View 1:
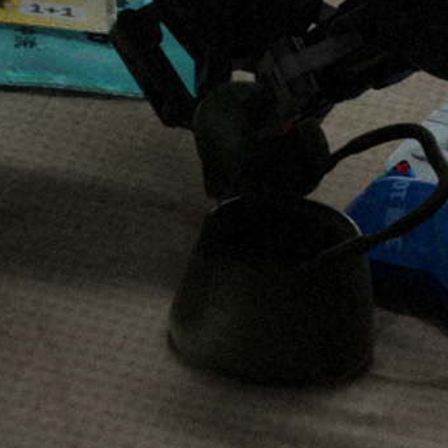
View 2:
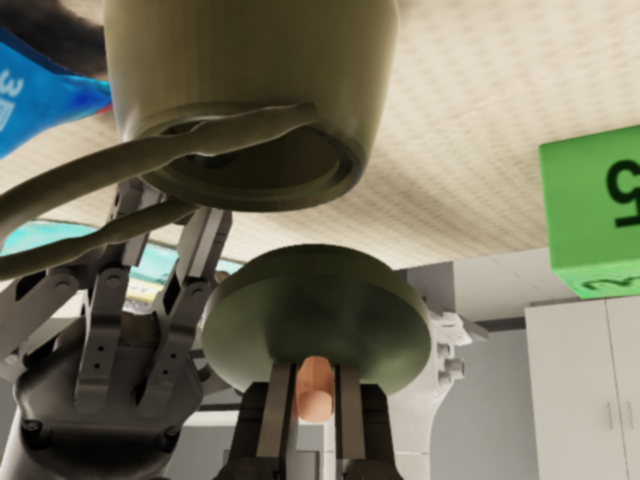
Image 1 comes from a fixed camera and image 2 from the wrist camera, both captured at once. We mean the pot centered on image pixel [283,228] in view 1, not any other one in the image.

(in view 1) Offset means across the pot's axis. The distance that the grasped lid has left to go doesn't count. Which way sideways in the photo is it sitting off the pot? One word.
left
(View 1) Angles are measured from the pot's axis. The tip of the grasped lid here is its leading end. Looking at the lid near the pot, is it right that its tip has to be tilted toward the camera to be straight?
Yes
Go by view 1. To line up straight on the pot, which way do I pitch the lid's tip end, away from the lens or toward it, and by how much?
Toward the lens, 18°
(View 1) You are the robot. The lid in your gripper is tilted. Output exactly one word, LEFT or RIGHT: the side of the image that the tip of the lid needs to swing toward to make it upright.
RIGHT
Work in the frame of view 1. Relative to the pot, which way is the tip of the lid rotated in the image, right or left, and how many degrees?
Left, 19 degrees
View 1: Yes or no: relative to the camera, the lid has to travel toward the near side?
No
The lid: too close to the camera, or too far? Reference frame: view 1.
Too close
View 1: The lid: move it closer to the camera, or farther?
Farther
